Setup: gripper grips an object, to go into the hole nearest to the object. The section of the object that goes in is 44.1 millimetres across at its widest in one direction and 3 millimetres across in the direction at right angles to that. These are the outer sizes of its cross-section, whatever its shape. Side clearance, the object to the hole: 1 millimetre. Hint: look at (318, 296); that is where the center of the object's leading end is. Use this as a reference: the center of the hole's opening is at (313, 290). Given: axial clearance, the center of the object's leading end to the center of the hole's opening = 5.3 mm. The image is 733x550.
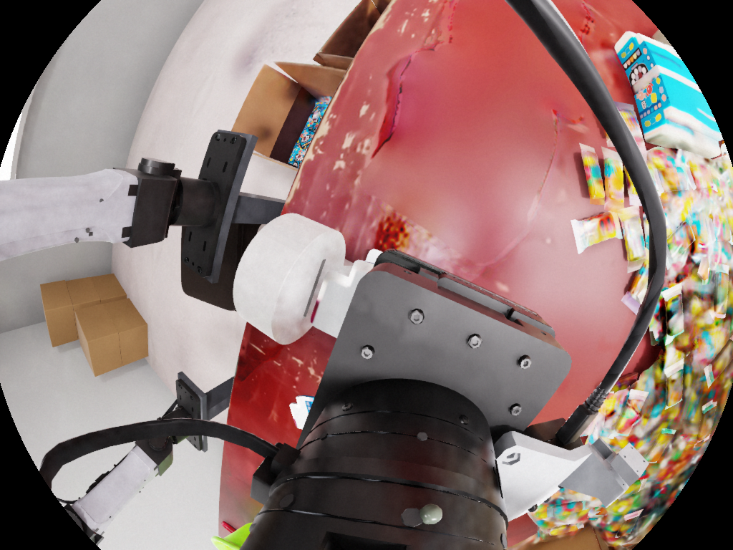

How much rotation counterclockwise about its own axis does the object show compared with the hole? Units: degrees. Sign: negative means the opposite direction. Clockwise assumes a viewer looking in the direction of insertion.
1.8
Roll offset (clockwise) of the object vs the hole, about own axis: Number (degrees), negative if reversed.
-1.8
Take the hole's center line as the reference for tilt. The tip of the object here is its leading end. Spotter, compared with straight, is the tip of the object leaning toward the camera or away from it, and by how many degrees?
Toward the camera, 5.3°
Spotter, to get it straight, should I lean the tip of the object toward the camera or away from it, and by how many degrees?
Away from the camera, 5.3°
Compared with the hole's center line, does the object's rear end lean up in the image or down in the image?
up
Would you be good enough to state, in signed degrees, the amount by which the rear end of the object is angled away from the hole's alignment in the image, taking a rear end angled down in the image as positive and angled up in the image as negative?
-2.7°
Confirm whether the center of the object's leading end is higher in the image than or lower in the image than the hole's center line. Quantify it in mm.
lower, 3 mm
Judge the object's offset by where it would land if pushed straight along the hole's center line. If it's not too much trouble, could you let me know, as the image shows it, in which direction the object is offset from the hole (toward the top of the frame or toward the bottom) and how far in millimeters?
Toward the bottom of the frame, 3 mm
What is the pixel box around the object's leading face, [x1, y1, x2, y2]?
[309, 270, 328, 322]
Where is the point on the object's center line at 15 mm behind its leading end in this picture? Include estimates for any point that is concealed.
(337, 306)
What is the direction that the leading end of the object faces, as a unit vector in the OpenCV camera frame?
[-0.91, -0.40, 0.13]
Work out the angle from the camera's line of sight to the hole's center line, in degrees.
68.0°
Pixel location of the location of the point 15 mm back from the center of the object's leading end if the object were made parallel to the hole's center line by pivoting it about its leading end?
(336, 306)
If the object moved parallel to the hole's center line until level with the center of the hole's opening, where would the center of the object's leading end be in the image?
(311, 293)
